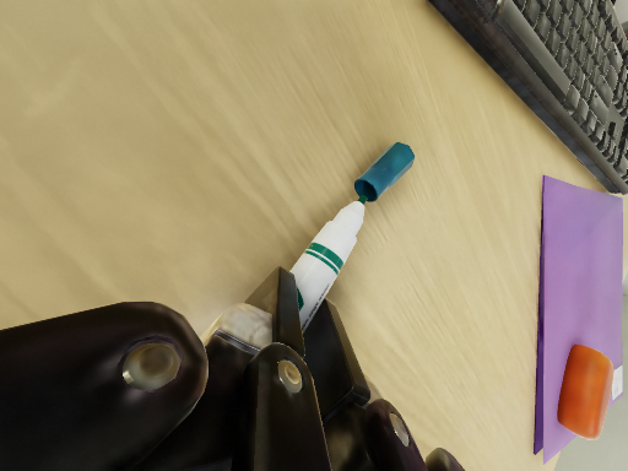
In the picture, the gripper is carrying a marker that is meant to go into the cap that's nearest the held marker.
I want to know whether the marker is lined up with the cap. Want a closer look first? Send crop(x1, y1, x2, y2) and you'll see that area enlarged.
crop(300, 140, 430, 270)
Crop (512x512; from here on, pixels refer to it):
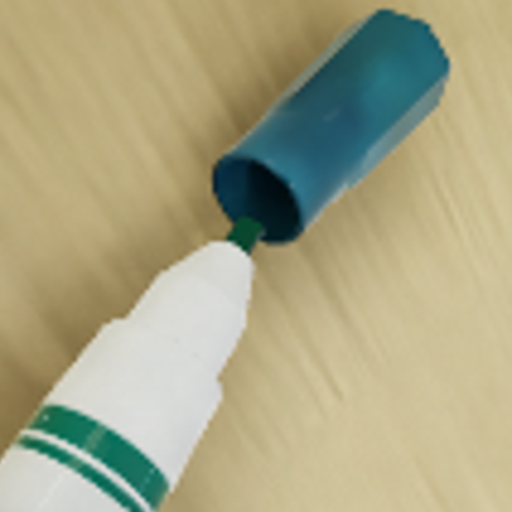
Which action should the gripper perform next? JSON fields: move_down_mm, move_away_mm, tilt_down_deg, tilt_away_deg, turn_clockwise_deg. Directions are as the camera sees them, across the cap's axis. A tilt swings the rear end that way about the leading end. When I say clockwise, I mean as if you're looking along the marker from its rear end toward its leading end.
{"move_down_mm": -1.8, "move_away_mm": 2.2, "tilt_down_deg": -10, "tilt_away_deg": 1, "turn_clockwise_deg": 0}
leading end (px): (256, 220)
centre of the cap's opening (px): (255, 201)
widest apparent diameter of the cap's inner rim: 99 px
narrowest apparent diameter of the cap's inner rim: 63 px
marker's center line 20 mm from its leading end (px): (177, 339)
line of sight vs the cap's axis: 53°
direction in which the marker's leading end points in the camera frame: [0.55, -0.77, 0.33]
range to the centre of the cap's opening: 10.7 cm
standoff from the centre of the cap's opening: 0.004 m
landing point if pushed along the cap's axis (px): (273, 203)
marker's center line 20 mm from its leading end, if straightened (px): (154, 322)
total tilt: 10°
